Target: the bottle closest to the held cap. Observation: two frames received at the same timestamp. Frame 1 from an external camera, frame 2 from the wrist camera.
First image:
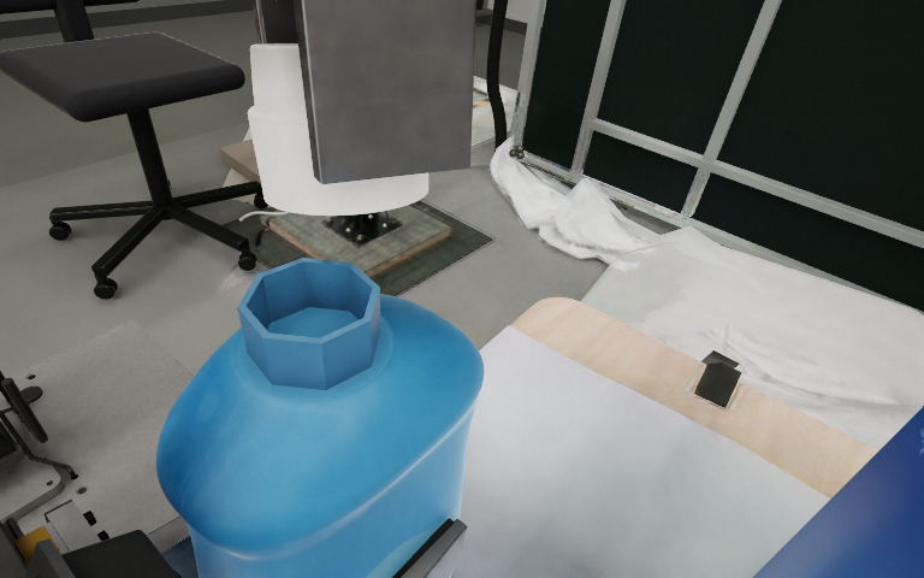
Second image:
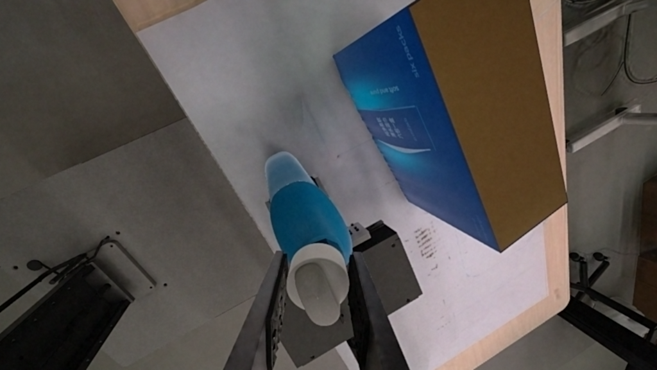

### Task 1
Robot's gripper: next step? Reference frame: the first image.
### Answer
Tilt the held cap's back end 2° right and 13° closer to the camera, pivoting on its leading end. Move the held cap 8.3 mm left and 12.5 mm closer to the camera. Then slide it straight on.
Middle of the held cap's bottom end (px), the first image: [348, 190]
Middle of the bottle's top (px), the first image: [311, 296]
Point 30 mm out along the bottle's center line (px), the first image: [296, 149]
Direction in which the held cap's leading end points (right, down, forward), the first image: [0.00, 0.90, 0.43]
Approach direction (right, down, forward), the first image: [-0.09, 0.78, 0.61]
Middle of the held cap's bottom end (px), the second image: [318, 267]
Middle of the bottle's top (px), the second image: [327, 265]
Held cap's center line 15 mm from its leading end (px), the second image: [317, 285]
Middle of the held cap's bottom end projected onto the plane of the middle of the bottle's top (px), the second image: [312, 253]
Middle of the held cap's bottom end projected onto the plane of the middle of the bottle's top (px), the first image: [351, 256]
